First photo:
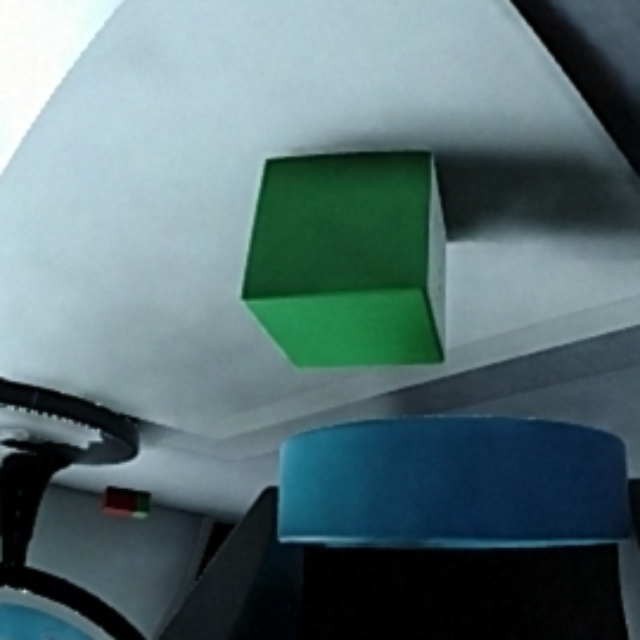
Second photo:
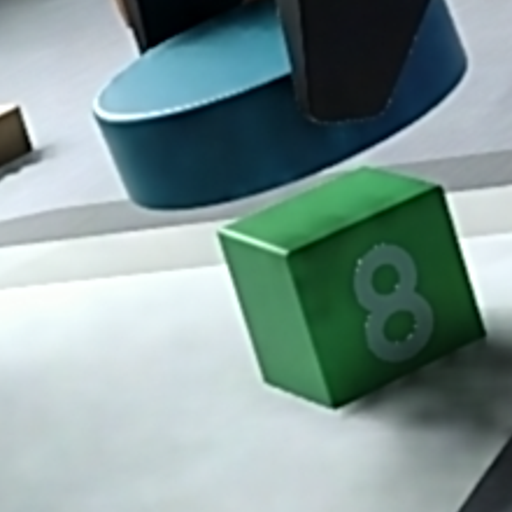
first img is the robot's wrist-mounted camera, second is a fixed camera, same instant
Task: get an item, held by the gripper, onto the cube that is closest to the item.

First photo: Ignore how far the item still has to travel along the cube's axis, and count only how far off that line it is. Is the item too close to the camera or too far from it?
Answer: Too far

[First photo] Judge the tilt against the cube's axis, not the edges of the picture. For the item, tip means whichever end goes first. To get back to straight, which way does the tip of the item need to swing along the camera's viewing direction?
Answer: Away from the camera

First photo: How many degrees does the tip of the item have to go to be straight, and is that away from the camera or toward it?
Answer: 5°, away from the camera

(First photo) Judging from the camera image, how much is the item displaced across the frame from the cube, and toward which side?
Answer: 16.1 mm toward the right

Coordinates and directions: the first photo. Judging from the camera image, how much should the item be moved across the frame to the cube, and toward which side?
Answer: 16.1 mm toward the left

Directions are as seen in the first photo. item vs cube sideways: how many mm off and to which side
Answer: 16.1 mm, right
